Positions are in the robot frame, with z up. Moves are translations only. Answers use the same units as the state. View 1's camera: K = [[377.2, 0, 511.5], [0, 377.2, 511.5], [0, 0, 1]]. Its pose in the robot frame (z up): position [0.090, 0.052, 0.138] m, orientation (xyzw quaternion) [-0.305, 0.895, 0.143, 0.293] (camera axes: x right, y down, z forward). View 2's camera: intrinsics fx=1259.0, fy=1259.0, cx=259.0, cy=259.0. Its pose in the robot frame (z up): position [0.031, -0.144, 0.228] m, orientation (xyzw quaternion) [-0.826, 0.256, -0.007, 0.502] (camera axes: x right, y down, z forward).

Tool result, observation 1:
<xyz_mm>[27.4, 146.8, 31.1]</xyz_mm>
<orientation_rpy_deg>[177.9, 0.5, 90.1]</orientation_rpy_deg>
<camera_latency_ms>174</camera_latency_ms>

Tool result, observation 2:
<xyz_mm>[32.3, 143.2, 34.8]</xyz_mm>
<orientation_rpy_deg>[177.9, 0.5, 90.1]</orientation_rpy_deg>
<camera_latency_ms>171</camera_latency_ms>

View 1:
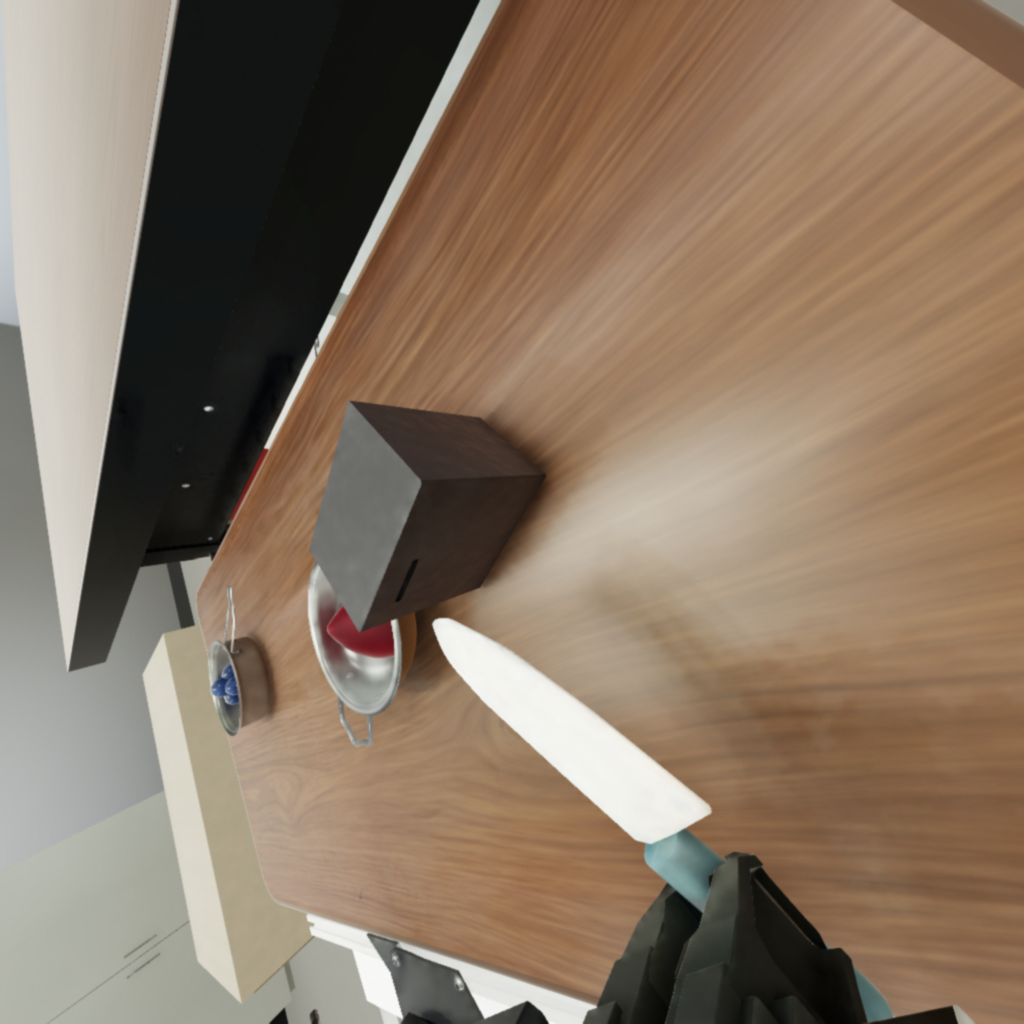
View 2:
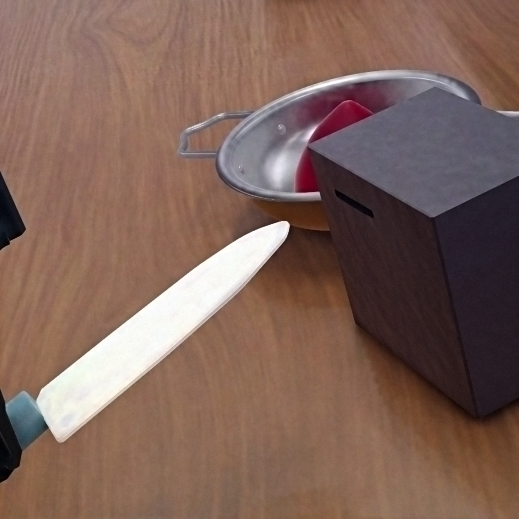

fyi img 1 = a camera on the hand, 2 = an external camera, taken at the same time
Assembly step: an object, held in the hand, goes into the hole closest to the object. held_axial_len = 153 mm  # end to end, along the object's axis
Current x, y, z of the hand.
[32.3, 143.2, 34.8]

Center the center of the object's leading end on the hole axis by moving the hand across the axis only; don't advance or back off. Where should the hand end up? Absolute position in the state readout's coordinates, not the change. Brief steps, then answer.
Now at [32.3, 143.2, 34.8]
Move by [0.0, 11.9, -10.4]
x: 32.3 + 0.0 = 32.3
y: 143.2 + 11.9 = 155.1
z: 34.8 - 10.4 = 24.4
So: [32.3, 155.1, 24.4]

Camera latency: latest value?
171 ms

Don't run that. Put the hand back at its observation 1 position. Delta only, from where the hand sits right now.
[-4.9, 3.6, -3.7]
